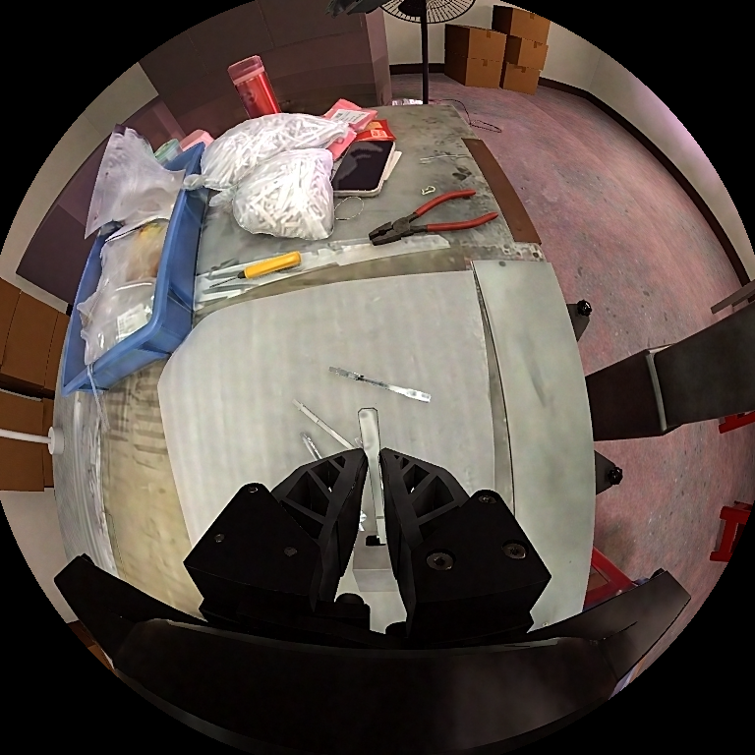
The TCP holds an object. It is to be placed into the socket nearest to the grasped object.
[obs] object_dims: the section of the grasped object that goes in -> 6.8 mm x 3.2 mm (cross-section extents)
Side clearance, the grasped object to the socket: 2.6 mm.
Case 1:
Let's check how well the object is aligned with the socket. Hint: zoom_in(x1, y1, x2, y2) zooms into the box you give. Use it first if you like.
zoom_in(330, 500, 430, 600)
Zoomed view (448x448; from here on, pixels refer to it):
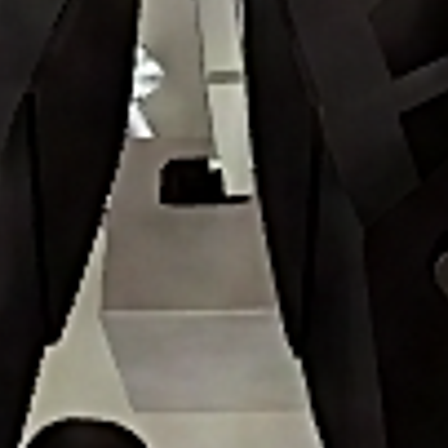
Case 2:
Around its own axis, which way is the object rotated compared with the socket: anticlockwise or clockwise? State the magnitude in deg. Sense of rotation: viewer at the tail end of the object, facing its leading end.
Unclear from this view: somewhere between 2° clockwise and 28° anticlockwise. A closer look or another angle would help.
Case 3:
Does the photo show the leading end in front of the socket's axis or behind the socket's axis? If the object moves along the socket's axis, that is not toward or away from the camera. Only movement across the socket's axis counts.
in front
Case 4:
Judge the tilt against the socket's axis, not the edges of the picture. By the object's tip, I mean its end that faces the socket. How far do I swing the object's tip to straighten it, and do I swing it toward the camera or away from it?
6°, toward the camera
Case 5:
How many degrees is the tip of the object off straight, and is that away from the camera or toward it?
6°, away from the camera
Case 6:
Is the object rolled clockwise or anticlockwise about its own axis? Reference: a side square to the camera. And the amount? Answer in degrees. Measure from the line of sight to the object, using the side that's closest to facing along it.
Unclear from this view: probably between 16° clockwise and 13° anticlockwise. I'd look again from closer, or from another side.
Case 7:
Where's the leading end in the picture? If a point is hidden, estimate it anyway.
[238, 187]
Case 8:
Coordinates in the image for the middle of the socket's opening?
[205, 181]
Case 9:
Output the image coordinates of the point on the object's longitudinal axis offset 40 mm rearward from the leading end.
[219, 33]
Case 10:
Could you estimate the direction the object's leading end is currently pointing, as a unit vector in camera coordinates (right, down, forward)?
[0.07, 0.89, 0.46]
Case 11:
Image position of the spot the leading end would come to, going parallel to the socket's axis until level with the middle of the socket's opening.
[242, 207]
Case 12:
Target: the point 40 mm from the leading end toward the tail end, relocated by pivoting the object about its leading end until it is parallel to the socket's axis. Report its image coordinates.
[213, 6]
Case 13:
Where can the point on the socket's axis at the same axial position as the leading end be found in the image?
[201, 160]
